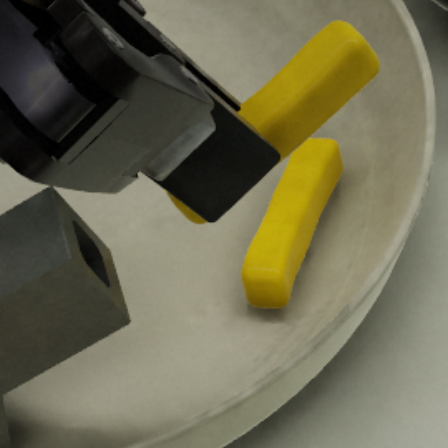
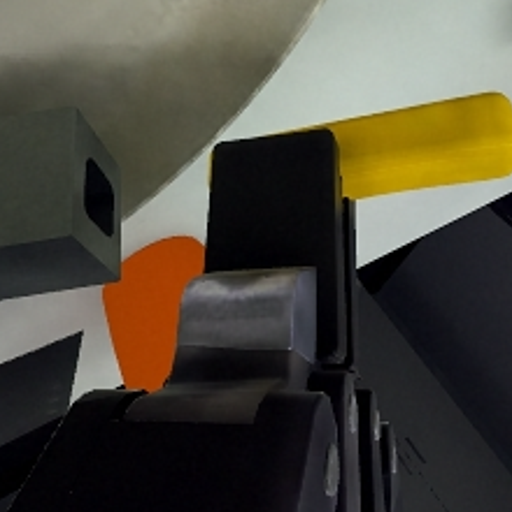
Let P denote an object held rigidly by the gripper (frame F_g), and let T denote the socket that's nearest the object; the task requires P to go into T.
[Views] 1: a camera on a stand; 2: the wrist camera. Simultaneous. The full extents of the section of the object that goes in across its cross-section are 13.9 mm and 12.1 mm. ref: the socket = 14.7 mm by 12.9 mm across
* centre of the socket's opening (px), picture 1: (91, 254)
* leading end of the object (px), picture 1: (175, 205)
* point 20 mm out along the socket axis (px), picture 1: (168, 209)
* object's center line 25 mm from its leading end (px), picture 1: (261, 129)
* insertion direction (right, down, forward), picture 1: [-0.85, 0.48, 0.24]
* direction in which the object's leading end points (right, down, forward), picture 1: [-0.74, 0.64, 0.17]
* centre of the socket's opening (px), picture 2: (100, 198)
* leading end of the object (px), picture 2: (214, 183)
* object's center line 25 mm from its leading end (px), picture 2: (345, 161)
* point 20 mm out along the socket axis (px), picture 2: (203, 181)
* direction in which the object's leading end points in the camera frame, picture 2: [-0.96, 0.15, 0.24]
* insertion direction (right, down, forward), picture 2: [-0.99, 0.16, 0.03]
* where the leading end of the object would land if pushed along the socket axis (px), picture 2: (100, 201)
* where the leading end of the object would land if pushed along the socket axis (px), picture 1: (90, 254)

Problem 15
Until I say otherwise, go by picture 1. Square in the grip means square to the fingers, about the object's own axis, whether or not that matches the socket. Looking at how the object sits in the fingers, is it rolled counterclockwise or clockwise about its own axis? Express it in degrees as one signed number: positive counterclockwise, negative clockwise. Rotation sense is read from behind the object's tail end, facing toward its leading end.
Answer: -1

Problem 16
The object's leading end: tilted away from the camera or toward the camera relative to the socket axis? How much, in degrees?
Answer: 4° toward

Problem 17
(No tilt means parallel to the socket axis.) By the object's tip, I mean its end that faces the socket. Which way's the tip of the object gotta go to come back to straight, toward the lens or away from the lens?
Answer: Away

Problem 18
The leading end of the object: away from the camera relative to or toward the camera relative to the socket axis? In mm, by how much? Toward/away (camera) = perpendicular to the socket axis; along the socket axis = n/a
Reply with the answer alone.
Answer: 0.6 mm toward

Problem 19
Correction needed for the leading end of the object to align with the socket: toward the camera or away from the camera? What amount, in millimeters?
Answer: 0.6 mm away

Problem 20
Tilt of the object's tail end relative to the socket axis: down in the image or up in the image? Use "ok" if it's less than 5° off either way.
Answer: up

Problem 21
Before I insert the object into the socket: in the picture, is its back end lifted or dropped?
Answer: Lifted
